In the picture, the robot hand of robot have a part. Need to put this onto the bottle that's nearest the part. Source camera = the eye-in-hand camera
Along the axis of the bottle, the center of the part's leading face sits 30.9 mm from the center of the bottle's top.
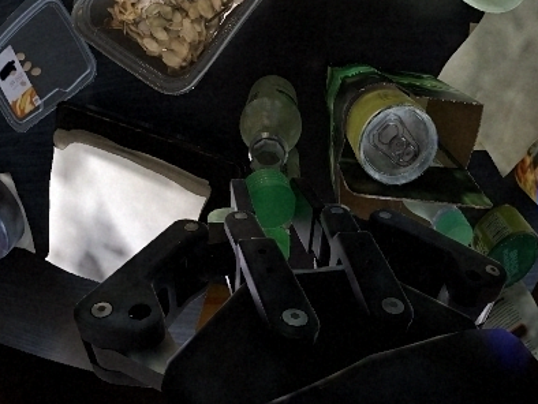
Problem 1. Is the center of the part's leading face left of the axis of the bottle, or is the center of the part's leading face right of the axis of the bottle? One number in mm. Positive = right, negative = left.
0.3

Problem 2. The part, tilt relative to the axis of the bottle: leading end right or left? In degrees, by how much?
13° left

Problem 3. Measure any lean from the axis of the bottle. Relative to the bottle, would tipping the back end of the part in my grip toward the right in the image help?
No

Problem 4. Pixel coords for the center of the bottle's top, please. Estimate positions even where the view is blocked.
(267, 164)

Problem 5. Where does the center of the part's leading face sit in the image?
(264, 190)

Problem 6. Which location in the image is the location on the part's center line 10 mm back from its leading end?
(268, 199)

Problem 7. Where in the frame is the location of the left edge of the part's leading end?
(240, 190)

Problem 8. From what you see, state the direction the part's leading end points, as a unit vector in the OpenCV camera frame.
[-0.01, -0.46, 0.89]

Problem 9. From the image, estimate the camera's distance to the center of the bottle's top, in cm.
20.5 cm

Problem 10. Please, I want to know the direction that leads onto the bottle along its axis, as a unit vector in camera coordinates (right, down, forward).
[0.21, -0.47, 0.86]

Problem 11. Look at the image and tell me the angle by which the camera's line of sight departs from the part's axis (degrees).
31

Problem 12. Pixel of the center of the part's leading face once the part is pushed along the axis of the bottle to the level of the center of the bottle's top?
(267, 164)
